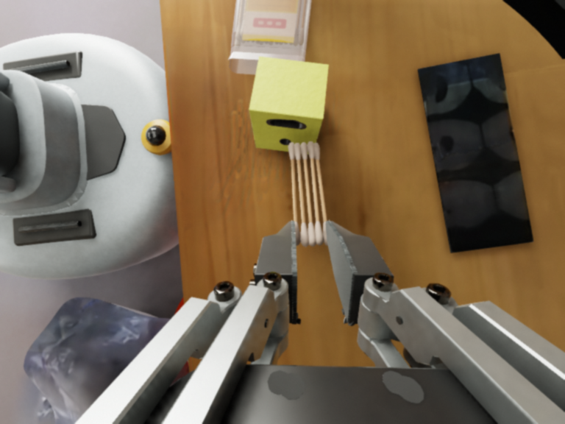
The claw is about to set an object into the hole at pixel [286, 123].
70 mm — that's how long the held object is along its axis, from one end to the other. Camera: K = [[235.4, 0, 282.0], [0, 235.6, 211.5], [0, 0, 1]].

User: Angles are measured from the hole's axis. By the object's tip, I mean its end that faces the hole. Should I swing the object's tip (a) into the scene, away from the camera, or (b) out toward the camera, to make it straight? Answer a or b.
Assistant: b

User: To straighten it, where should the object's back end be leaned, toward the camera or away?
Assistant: It should be leaned away from the camera.

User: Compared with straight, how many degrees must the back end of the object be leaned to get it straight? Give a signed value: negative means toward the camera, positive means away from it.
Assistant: +8.9°

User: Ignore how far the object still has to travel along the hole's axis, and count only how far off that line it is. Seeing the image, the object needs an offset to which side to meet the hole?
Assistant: The left

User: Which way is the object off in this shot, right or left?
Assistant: It's off to the right.

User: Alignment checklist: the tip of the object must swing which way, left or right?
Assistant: right

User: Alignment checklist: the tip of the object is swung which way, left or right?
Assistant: left

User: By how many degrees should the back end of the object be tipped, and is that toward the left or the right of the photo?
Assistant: 9.0°, toward the left.

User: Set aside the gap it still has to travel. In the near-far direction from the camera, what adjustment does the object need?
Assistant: Move it nearer the camera.

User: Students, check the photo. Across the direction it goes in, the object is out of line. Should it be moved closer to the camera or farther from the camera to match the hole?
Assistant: Closer
